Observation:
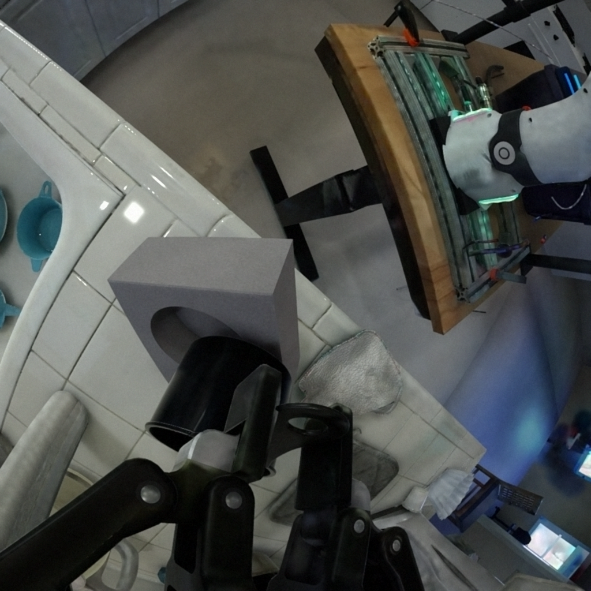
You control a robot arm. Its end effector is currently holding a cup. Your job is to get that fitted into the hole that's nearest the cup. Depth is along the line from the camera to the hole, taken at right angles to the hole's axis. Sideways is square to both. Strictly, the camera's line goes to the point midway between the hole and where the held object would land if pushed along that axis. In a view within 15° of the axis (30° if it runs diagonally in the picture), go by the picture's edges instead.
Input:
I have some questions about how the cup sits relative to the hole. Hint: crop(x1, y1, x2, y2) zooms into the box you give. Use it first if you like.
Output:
crop(80, 220, 420, 560)
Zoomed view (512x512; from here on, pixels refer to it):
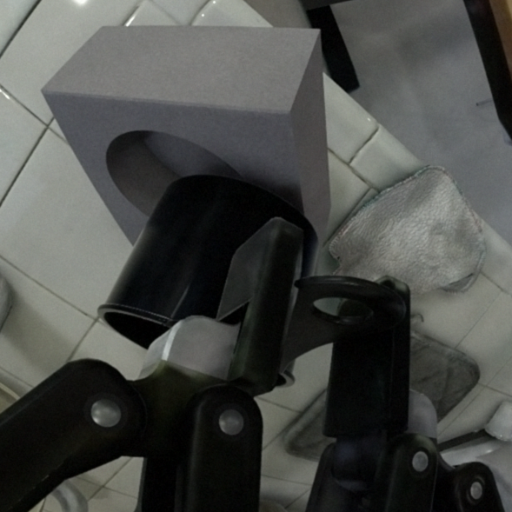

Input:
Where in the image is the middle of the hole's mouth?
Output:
(179, 192)

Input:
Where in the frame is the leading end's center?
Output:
(240, 223)

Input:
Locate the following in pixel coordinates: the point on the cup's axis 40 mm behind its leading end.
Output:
(209, 306)

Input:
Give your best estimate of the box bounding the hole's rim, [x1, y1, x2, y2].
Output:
[105, 130, 260, 240]

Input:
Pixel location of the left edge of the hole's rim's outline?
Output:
(105, 156)

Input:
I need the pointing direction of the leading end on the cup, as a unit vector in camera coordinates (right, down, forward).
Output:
[0.20, -0.67, 0.71]

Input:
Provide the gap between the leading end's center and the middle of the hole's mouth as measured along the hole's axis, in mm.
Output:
3.7 mm

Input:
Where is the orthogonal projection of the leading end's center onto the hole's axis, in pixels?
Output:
(176, 199)

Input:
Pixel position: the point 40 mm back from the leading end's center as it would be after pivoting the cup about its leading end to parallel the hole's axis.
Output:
(210, 305)

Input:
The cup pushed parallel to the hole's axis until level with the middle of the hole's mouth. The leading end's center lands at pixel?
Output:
(242, 216)

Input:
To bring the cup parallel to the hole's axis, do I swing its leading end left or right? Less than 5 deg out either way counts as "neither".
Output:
neither

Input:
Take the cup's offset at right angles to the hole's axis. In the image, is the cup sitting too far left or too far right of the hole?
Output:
Right

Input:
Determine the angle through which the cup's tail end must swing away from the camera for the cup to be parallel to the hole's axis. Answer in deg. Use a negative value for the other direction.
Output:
-2.2

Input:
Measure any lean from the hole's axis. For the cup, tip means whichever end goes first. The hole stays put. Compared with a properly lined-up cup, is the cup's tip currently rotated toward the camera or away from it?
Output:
The tip is rotated 2.2° toward the camera.
